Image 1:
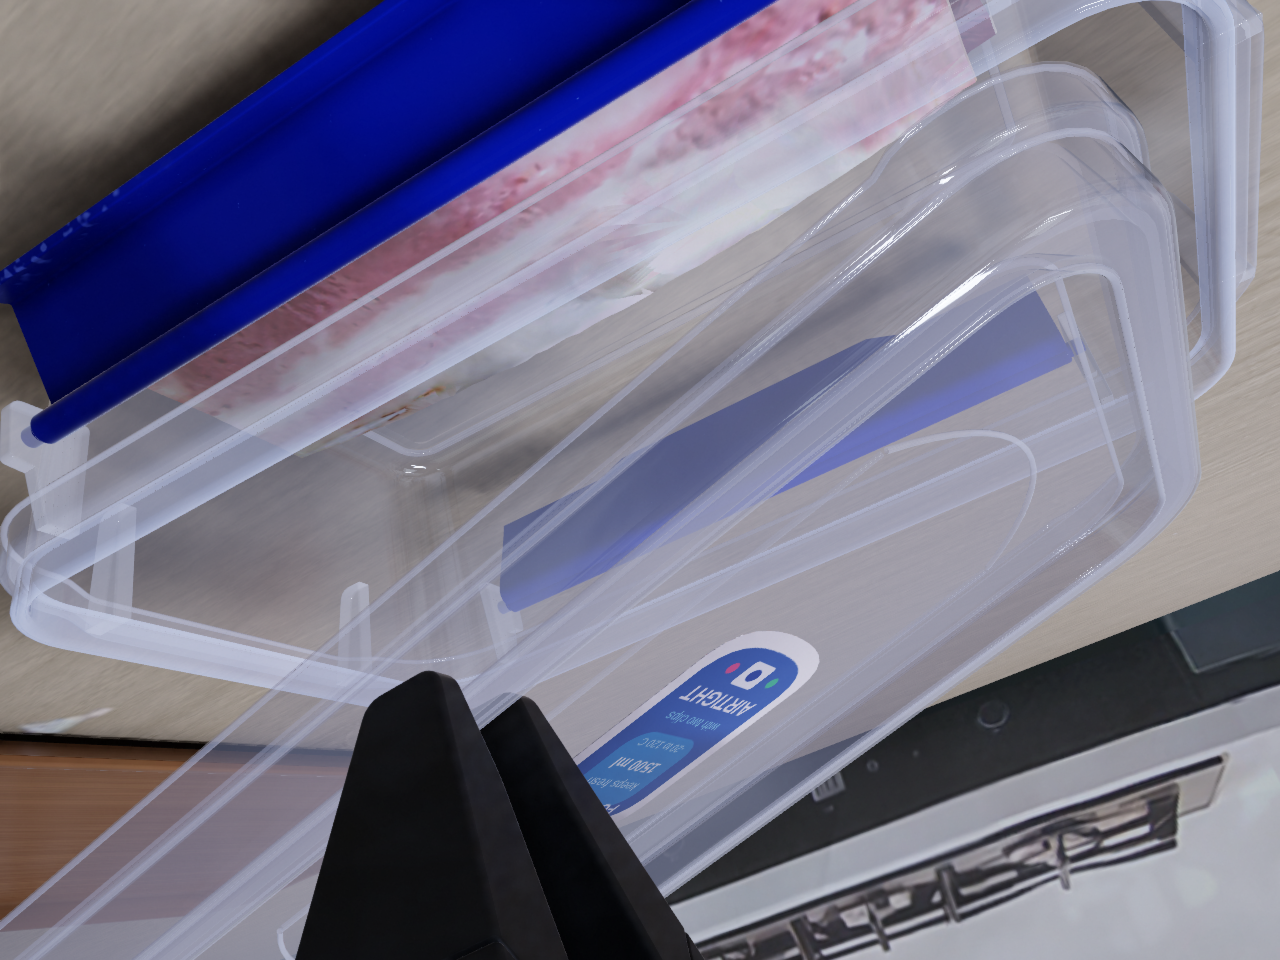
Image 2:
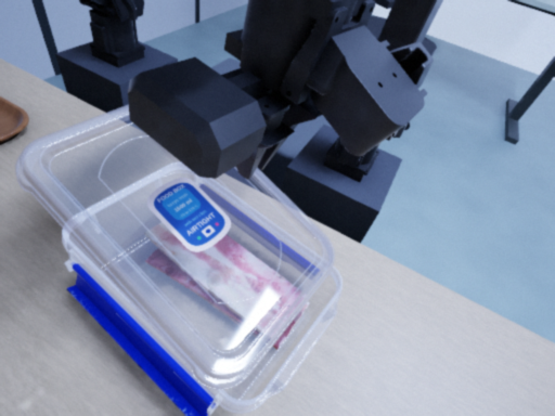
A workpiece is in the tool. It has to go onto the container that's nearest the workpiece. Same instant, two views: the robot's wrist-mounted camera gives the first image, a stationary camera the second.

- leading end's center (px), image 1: (637, 682)
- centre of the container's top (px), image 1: (668, 496)
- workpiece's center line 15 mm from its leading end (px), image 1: (679, 755)
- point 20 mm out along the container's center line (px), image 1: (698, 595)
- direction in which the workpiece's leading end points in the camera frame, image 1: [-0.47, -0.72, 0.51]
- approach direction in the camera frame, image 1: [-0.24, -0.86, 0.44]
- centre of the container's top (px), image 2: (206, 253)
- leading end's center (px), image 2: (192, 218)
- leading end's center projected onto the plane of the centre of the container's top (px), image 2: (192, 242)
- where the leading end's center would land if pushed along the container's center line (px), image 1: (598, 529)
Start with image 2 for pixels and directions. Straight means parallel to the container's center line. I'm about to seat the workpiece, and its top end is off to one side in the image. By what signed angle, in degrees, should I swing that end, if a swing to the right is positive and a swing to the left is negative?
-10.8°
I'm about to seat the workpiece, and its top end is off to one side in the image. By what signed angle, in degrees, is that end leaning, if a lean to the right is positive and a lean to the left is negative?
10.8°
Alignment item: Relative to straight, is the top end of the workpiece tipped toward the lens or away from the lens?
The top end is tipped 11.4° toward the lens.
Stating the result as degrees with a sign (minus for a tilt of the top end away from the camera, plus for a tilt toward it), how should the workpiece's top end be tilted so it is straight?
-11.4°
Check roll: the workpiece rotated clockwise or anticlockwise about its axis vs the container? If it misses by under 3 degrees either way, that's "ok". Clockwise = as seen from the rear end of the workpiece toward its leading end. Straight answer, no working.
ok
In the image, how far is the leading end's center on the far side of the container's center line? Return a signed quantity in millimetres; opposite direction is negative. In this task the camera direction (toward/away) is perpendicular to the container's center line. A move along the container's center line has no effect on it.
11.0
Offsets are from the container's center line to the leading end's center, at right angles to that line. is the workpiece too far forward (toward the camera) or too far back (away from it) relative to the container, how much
too far back, 11.0 mm
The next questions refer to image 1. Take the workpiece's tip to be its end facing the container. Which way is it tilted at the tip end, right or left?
left
